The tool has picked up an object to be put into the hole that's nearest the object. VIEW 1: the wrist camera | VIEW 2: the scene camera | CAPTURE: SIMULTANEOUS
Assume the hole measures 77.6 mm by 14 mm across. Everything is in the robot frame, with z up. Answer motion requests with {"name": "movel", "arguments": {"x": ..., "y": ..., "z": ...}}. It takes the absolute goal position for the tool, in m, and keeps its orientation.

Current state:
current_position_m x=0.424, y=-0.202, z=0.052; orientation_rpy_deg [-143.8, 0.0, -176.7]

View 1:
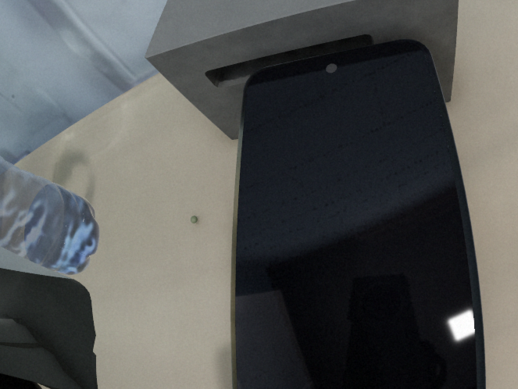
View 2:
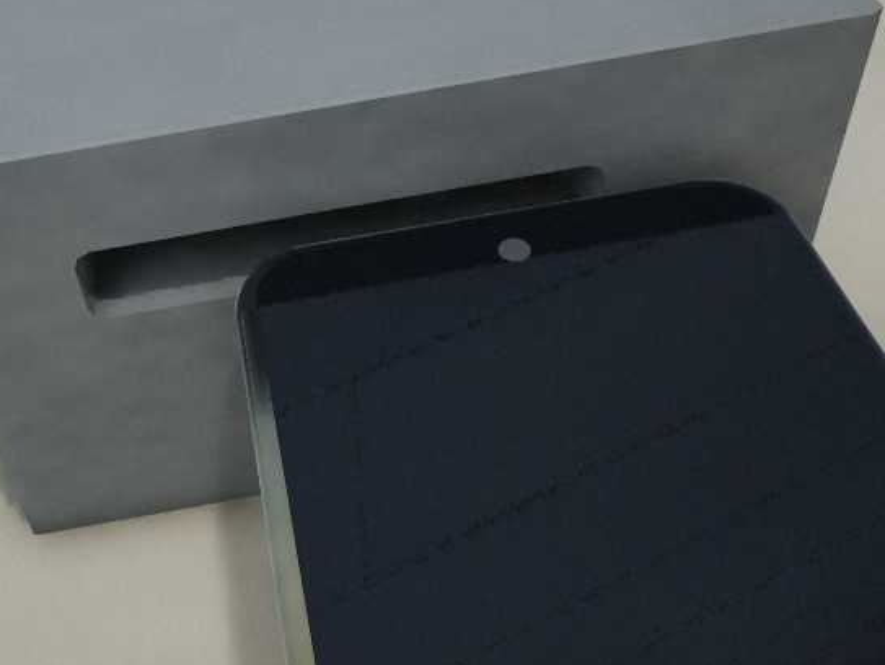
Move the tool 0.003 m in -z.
{"name": "movel", "arguments": {"x": 0.424, "y": -0.202, "z": 0.049}}
